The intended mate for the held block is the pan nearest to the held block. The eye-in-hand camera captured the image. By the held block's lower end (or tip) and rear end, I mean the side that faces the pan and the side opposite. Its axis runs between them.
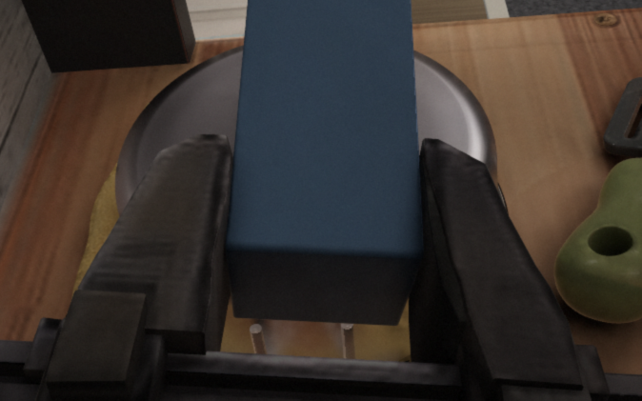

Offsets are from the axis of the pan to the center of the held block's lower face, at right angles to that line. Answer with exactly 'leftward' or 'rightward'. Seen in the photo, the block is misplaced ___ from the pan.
rightward
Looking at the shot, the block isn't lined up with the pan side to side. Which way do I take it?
Left
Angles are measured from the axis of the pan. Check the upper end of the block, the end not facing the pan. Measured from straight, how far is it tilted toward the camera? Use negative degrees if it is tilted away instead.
14°
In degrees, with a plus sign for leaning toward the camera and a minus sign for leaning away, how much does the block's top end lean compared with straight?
+14°
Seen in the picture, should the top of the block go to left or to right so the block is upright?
left
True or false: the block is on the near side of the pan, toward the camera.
True
